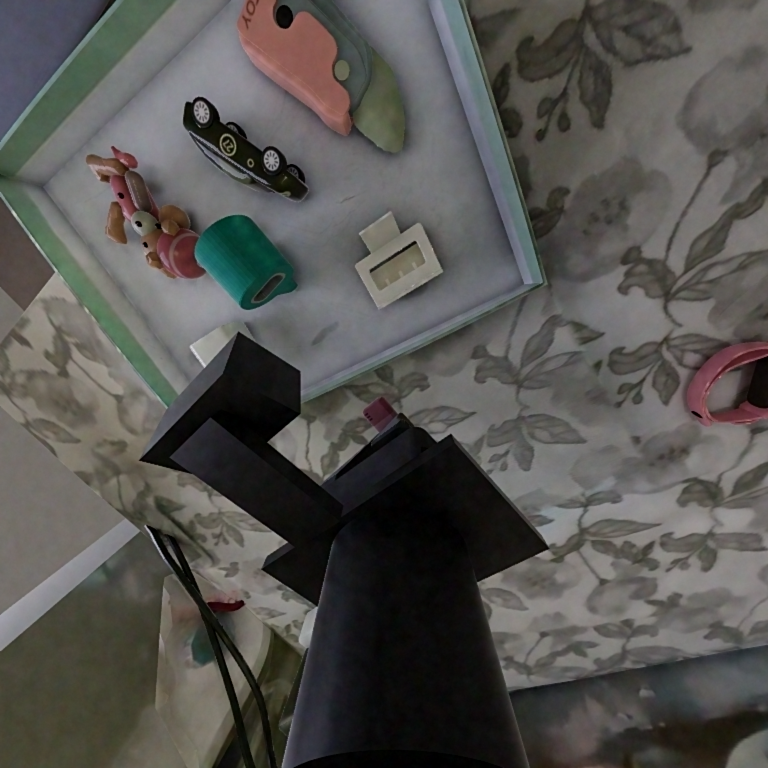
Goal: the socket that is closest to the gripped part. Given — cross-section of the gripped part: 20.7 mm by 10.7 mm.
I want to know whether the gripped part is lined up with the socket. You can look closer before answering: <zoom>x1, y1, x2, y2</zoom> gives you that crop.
<zoom>160, 270, 390, 500</zoom>
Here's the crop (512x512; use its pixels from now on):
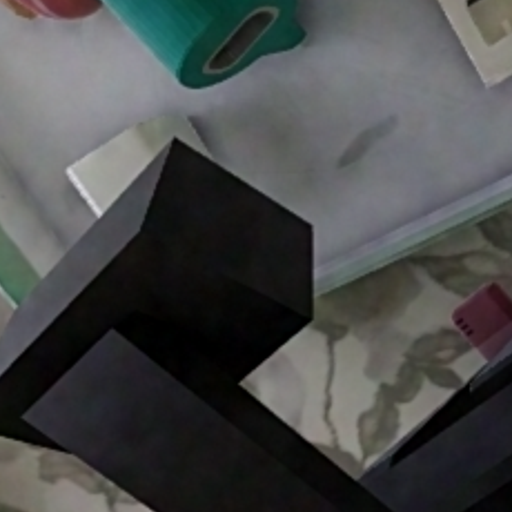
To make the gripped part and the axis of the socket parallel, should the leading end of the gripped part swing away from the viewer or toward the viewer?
Toward
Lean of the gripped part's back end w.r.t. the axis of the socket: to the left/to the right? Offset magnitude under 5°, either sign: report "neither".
neither
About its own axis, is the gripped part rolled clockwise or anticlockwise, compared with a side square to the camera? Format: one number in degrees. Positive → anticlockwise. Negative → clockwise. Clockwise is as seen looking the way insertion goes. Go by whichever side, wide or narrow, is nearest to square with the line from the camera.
22
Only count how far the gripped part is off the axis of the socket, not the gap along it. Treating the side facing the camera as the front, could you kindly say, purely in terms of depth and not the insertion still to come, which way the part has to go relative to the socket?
Toward the front
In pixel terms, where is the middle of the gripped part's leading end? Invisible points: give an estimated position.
(470, 297)
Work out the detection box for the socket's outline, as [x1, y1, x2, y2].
[208, 11, 273, 69]
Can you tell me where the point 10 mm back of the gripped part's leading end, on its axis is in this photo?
(489, 318)
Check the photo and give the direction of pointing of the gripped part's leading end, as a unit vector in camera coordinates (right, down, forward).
[-0.65, -0.75, -0.11]
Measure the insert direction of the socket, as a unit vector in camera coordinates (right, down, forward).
[-0.65, -0.74, -0.18]
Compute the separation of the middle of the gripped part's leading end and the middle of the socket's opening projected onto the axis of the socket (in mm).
103
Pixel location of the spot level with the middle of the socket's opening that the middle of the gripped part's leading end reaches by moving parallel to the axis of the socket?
(250, 52)
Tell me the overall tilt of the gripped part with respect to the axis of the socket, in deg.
4
